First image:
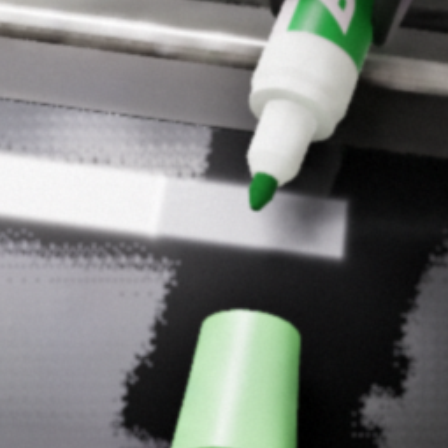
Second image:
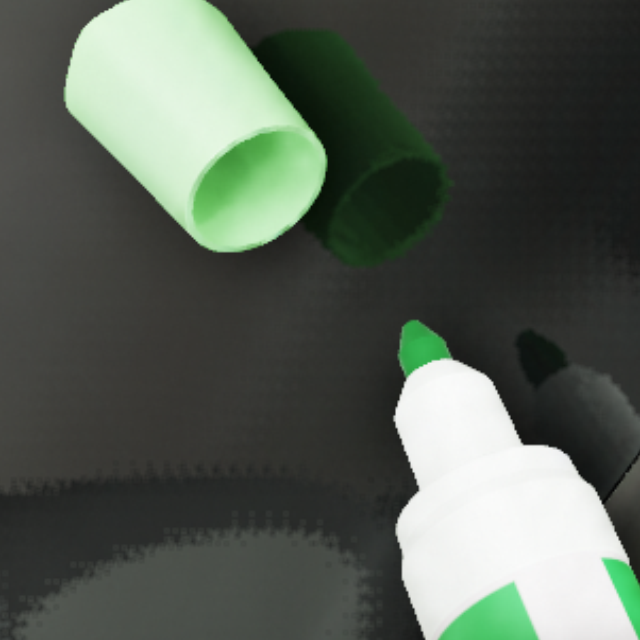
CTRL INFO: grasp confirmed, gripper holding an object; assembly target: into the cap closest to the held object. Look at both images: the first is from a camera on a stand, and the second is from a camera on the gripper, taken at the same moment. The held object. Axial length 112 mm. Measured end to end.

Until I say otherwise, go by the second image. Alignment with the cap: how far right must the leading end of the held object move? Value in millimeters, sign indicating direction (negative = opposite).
-2.5
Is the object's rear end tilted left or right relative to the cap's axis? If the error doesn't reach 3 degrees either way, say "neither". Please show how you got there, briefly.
Leading end at (410, 325)
20 mm back along its center line: (489, 508)
If it were straight, that would be at (542, 474)
The difference has a component of 62.6 px left
At about 11.98 px/mm, that's 62.6 / 11.98 = 5.2 mm
Its rear end leans asin(5.2 / 20) = 15° that way, so its leading end points right
Final answer: Left
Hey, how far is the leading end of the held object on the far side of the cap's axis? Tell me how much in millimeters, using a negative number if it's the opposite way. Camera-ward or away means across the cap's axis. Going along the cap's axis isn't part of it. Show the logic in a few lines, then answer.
The second image: leading end at (410, 325), cap at (258, 190)
The first image: leading end at (254, 209), cap at (250, 333)
Let g be the gap along the axis, d the offset away from the second image's camera, and s the offset to the right in the second image
s ≈ 2.5 mm
In the second image it looks 18.0 mm out along the axis: 0.76 g + 0.65 d - 0.01 s = 18.0
In the first image it looks 20.9 mm out along the axis: 0.9 g - 0.38 d - 0.22 s = 20.9
Solving: g = 23.8 mm, d = -0.1 mm
Final answer: -0.1
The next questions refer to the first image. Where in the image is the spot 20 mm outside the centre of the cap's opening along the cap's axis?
(265, 226)
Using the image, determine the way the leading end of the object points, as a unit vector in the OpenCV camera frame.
[-0.33, 0.90, -0.30]
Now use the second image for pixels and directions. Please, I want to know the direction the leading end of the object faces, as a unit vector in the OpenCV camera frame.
[-0.40, -0.75, 0.52]
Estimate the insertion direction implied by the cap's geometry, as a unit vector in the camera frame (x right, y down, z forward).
[-0.62, -0.61, 0.49]
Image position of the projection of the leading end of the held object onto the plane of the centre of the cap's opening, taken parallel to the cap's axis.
(277, 173)
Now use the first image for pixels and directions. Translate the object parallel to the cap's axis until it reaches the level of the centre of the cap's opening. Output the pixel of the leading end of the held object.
(236, 334)
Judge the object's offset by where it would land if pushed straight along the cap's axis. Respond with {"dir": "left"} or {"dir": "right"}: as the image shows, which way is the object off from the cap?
{"dir": "left"}
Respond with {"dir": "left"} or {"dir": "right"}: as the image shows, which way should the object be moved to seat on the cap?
{"dir": "right"}
